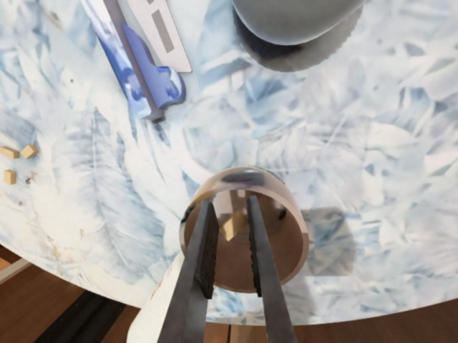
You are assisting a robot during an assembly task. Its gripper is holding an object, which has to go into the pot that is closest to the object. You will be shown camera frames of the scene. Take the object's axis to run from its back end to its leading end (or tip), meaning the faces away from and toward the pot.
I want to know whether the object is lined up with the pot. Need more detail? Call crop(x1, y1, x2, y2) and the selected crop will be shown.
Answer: crop(110, 83, 370, 343)
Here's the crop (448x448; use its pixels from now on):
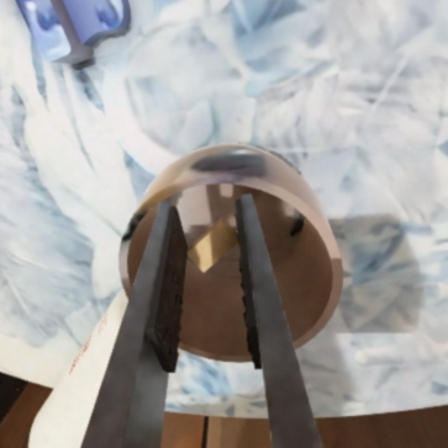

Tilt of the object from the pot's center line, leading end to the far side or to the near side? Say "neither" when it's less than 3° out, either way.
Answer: far side

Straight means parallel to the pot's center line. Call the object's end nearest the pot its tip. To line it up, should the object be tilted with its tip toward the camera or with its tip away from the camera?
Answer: Tilt it 11° with its tip toward the camera.
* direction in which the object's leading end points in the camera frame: [0.10, -0.08, 0.99]
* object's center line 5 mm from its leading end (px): (212, 246)
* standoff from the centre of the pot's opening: 4.2 mm
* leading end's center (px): (213, 241)

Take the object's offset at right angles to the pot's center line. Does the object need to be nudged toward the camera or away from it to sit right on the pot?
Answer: Away from it

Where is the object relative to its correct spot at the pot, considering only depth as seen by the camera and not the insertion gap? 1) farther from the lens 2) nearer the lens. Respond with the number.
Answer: 2

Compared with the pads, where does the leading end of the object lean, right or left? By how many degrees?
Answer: 0°
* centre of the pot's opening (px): (225, 278)
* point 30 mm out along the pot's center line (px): (220, 341)
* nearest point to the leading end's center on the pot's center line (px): (224, 285)

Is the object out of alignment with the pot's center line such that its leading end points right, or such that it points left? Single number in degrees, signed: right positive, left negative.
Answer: -1
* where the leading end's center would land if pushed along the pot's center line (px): (214, 235)
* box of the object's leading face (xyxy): [187, 216, 239, 265]
